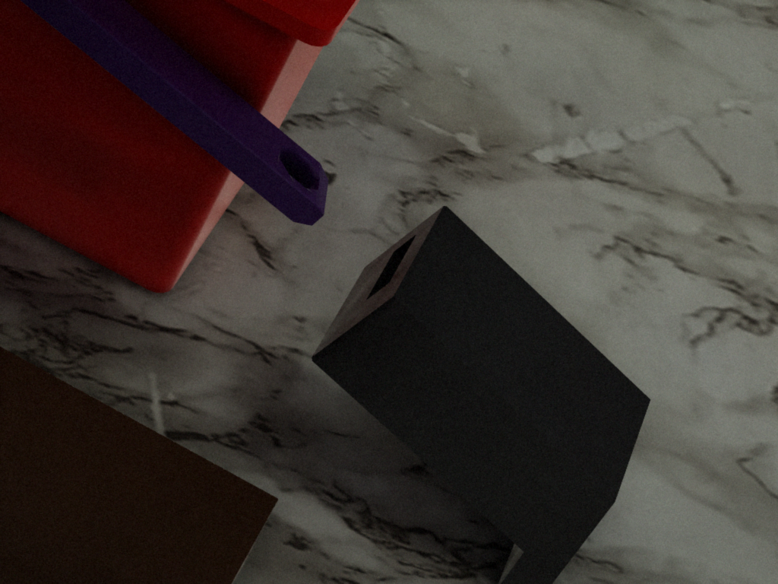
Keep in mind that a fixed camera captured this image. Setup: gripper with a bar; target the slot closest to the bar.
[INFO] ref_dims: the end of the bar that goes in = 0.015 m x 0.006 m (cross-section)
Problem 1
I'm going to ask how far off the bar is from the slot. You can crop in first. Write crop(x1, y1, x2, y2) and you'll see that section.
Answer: crop(70, 0, 490, 420)
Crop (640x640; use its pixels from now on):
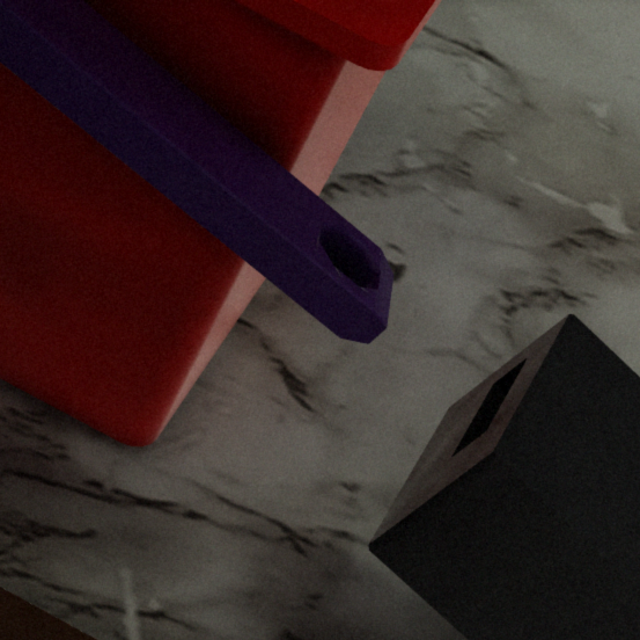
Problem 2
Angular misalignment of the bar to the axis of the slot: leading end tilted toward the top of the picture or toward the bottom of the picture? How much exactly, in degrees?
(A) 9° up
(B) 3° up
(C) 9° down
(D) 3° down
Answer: B
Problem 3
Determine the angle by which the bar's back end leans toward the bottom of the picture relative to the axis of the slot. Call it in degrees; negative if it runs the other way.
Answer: 3
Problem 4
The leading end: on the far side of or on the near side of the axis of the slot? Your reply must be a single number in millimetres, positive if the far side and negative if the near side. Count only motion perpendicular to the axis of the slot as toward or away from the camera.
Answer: -4
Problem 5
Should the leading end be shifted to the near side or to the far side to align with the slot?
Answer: Far side
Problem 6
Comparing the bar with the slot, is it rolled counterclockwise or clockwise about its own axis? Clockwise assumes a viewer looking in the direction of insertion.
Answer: Counterclockwise
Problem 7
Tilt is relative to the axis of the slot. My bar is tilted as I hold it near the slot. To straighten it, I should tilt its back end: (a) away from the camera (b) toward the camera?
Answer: a
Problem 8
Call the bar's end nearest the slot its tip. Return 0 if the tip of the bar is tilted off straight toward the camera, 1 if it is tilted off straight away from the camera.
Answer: 1
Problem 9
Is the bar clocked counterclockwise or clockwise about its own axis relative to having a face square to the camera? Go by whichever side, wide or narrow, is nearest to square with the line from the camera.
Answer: Clockwise
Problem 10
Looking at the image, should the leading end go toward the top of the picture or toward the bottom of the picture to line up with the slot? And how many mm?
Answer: 0 mm
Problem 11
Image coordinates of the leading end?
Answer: [382, 310]
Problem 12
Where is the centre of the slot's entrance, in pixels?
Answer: [489, 406]
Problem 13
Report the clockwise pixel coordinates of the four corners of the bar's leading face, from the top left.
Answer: [373, 293], [398, 271], [390, 327], [365, 350]
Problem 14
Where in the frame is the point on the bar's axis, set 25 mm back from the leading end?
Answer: [228, 184]
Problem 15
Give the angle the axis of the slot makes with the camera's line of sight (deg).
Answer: 78
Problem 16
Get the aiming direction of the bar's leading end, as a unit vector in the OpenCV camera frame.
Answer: [0.72, 0.59, 0.36]
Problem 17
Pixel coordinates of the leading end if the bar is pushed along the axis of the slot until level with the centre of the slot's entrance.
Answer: [493, 413]
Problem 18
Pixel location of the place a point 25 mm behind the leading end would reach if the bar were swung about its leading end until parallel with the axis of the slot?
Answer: [233, 171]
